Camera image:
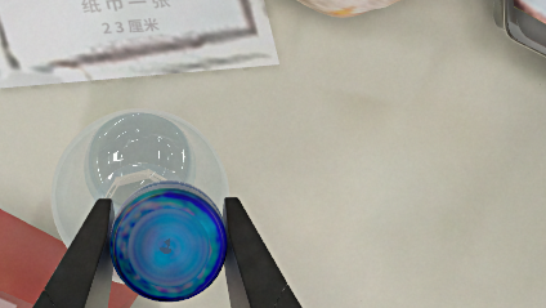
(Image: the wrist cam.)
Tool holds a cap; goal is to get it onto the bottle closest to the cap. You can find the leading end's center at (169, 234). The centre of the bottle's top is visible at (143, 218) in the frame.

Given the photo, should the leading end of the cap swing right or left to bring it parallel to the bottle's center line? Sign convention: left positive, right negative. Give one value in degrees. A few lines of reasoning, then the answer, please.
Leading end at (169, 234)
10 mm back along its center line: (169, 242)
If it were straight, that would be at (171, 242)
The difference has a component of 2.3 px left
At about 3.63 px/mm, that's 2.3 / 3.63 = 0.6 mm
Its rear end leans asin(0.6 / 10) = 3° that way, so its leading end points right
Answer: 3

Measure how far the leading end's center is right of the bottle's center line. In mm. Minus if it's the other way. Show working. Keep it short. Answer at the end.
Leading end at (169, 234), bottle at (143, 218)
Gap along the axis ≈ 6.0 mm
Pushed straight on, it lands at (168, 229)
Its miss has a component of 24.2 px right
Scale that way ≈ 3.3 px/mm
Offset = 24.2 / 3.3 = 7.3 mm
Answer: 7.3

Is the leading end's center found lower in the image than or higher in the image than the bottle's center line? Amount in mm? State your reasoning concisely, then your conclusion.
Leading end at (169, 234), bottle at (143, 218)
Gap along the axis ≈ 6.0 mm
Pushed straight on, it lands at (168, 229)
Its miss has a component of 11.5 px down in the image
Scale that way ≈ 3.21 px/mm
Offset = 11.5 / 3.21 = 3.6 mm
Answer: 3.6 mm lower

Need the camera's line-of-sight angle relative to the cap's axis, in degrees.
14

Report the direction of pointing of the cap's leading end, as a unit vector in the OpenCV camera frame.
[-0.08, -0.17, 0.98]
